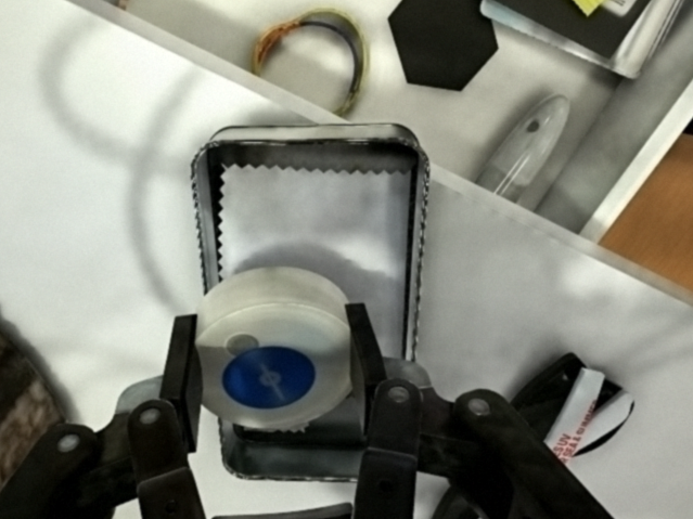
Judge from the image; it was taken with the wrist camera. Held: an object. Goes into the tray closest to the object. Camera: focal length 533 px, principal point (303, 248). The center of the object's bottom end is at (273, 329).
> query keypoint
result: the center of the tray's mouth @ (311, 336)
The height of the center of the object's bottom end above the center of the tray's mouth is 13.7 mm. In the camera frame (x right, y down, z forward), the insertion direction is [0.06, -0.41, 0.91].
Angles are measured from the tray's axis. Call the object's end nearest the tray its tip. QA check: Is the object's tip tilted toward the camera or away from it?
The tip is tilted 8° toward the camera.

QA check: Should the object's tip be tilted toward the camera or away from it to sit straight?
The tip should be tilted 8° away from the camera.

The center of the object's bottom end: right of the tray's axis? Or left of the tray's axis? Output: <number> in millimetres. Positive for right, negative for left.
-14.1

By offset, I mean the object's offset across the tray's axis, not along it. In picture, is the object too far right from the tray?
No

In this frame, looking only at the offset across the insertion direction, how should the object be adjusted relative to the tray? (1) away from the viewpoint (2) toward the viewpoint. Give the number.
1

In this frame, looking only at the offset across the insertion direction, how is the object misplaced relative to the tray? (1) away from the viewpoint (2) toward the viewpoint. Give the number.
2

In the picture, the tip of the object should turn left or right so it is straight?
right

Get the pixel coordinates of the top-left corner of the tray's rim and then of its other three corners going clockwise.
(190, 144), (428, 142), (403, 482), (227, 476)

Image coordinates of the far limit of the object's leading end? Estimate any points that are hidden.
(265, 385)

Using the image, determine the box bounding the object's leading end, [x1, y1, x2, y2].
[191, 265, 353, 385]

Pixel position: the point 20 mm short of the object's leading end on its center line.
(276, 372)

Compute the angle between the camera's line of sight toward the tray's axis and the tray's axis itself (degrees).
34 degrees

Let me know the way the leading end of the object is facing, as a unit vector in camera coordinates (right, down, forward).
[-0.10, -0.55, 0.83]

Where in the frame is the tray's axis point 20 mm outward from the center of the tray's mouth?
(309, 369)

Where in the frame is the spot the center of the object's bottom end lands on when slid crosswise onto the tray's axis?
(309, 358)

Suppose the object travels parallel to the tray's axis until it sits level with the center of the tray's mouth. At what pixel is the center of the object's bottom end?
(277, 309)
